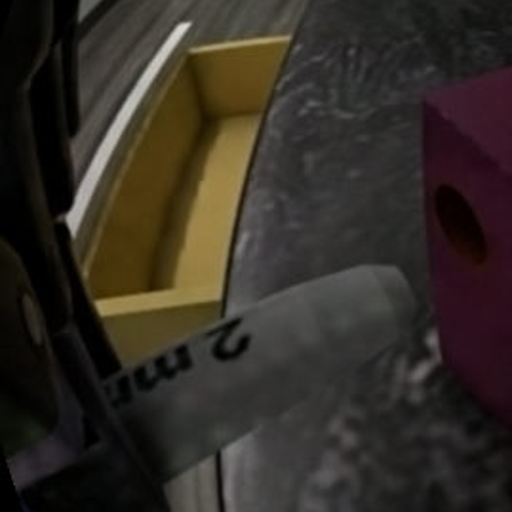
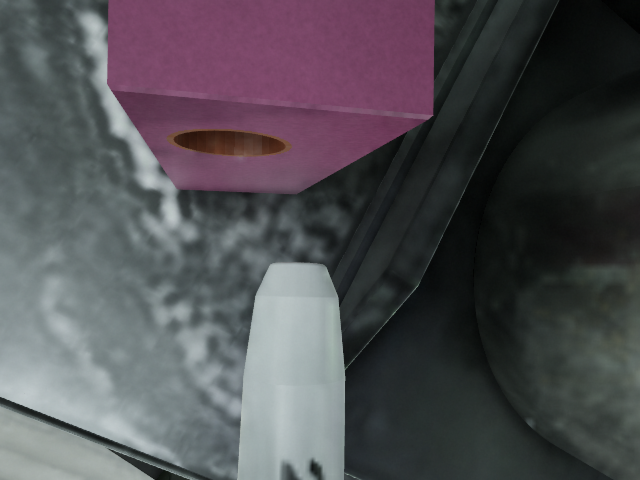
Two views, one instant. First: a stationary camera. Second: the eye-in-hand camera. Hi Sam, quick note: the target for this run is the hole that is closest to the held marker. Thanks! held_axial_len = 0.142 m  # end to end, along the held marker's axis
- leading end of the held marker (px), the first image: x=403, y=290
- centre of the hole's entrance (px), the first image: x=459, y=226
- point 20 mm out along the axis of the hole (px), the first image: x=389, y=265
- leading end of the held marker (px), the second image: x=297, y=263
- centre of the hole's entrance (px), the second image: x=231, y=144
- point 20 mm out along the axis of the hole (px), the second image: x=229, y=245
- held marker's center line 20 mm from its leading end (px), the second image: x=295, y=370
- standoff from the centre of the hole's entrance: 23.3 mm
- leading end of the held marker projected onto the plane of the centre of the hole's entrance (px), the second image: x=299, y=142
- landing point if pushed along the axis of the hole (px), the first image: x=492, y=238
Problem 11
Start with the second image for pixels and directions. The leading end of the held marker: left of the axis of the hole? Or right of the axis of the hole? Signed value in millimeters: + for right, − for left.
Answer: 13.3
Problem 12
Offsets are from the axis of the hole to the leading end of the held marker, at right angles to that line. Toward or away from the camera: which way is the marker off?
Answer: Toward the camera
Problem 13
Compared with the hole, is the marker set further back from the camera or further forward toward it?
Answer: Further forward
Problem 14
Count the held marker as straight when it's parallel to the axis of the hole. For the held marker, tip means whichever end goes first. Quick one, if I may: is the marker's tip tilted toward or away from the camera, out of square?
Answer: Away
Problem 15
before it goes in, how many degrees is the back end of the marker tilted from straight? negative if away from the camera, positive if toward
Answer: +6°
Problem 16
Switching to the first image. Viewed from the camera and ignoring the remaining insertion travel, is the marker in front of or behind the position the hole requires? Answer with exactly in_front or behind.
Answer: in_front
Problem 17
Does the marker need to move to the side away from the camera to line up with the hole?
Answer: Yes
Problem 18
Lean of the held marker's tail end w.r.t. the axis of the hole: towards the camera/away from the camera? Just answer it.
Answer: towards
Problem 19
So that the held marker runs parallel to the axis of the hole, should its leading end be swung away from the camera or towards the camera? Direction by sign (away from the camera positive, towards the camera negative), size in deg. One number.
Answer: -4
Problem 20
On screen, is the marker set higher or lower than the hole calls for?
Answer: lower
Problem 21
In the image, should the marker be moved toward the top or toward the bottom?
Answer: Top
